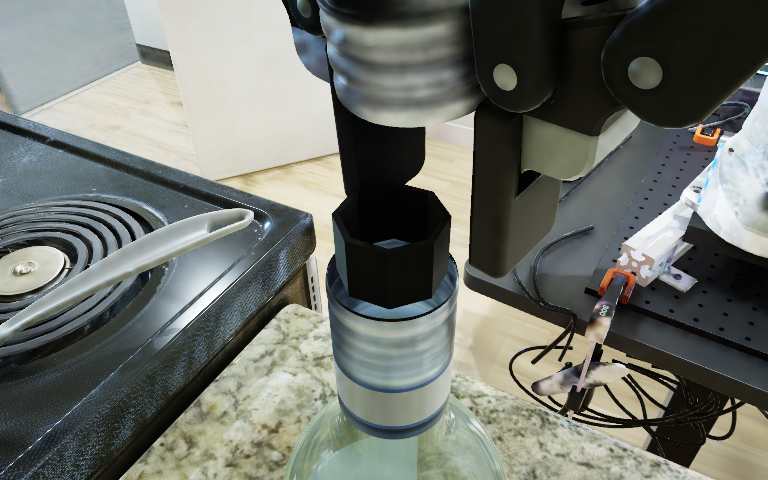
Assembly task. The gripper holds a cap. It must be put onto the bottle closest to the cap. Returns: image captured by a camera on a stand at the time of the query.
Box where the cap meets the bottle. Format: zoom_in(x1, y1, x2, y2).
zoom_in(220, 0, 620, 400)
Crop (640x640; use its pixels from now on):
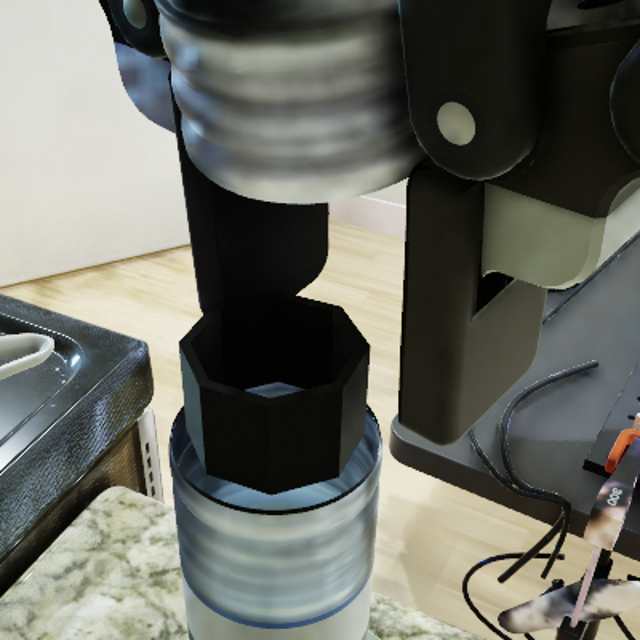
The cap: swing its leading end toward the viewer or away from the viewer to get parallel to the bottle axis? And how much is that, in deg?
7° toward
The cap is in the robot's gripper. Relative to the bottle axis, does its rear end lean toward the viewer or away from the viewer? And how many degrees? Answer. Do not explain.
7° toward
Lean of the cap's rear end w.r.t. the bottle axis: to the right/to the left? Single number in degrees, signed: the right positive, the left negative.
-6
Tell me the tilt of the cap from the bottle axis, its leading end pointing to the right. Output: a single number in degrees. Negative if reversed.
6
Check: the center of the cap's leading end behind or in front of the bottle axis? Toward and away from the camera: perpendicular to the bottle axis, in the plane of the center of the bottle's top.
Behind
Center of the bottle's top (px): (274, 343)
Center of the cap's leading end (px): (319, 125)
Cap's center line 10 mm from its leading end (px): (311, 38)
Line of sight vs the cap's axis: 59°
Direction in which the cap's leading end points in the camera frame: [0.13, 0.69, 0.72]
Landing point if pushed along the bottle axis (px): (315, 338)
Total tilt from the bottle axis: 9°
